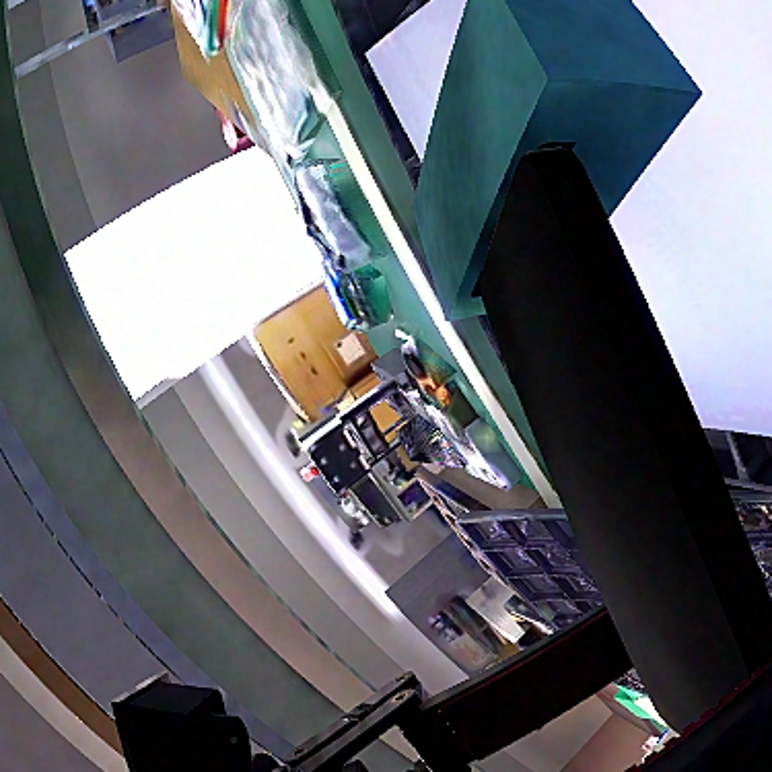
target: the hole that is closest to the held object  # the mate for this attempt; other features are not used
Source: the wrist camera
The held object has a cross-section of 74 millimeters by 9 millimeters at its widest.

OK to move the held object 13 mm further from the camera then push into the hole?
No. Tilt the held object's back end 5° nearer to the camera, pivoting on its leading end. Roll it 7° clockwise, as seen from its back end. Then make that move, and slide it straight in.
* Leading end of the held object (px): (508, 222)
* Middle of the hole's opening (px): (512, 233)
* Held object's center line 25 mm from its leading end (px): (542, 307)
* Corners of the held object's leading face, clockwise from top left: (519, 146), (557, 141), (502, 272), (477, 279)
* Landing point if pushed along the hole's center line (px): (504, 210)
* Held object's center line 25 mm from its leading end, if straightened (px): (541, 305)
